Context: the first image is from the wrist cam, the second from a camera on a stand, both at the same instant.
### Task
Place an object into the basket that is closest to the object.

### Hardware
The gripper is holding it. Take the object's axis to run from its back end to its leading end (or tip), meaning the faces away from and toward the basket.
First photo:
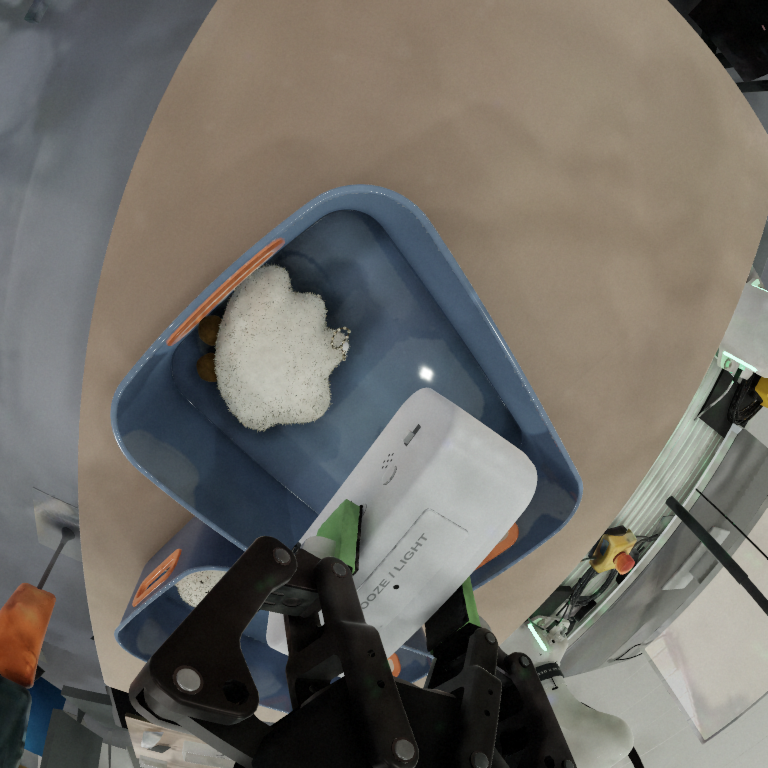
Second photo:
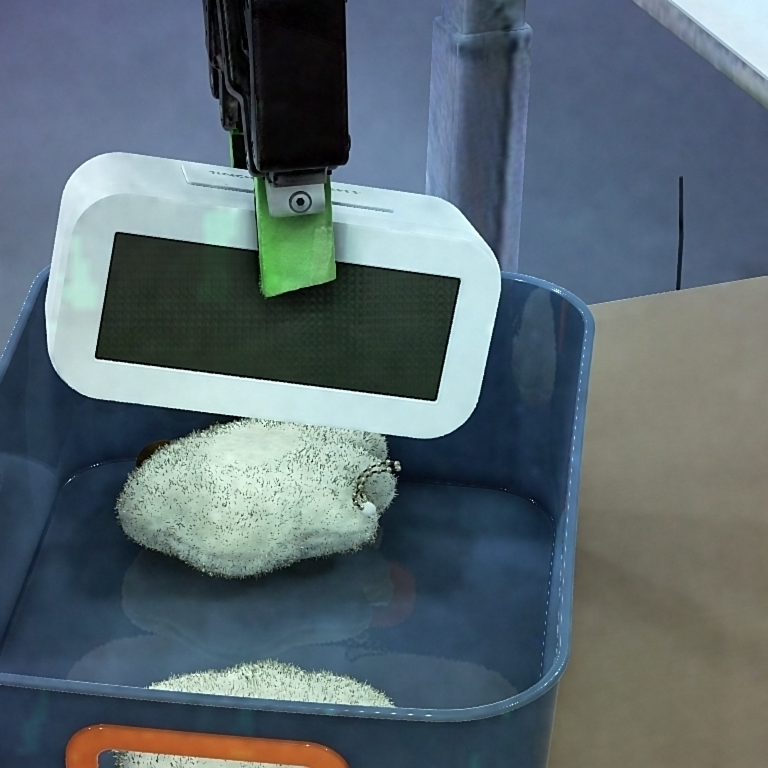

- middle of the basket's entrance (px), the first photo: (383,479)
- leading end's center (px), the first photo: (375,507)
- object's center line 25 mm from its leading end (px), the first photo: (382,530)
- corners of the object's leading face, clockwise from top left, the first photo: (407,396), (472,444), (349,594), (282,560)
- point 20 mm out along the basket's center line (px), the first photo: (390,501)
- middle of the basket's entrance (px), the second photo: (273,460)
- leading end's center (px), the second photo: (250,399)
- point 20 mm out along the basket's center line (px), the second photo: (274,406)
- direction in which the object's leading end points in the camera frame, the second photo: [-0.18, 0.94, 0.29]
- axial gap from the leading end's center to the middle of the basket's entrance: 20.3 mm
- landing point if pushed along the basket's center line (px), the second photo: (250,454)
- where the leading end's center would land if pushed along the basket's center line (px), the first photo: (369,484)

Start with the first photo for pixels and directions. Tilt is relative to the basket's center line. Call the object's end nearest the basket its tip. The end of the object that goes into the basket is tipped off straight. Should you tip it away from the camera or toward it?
toward

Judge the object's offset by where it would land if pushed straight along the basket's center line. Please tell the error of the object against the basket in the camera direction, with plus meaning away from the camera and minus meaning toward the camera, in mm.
+0.8 mm

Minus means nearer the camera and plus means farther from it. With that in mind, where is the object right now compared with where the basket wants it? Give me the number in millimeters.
+0.8 mm
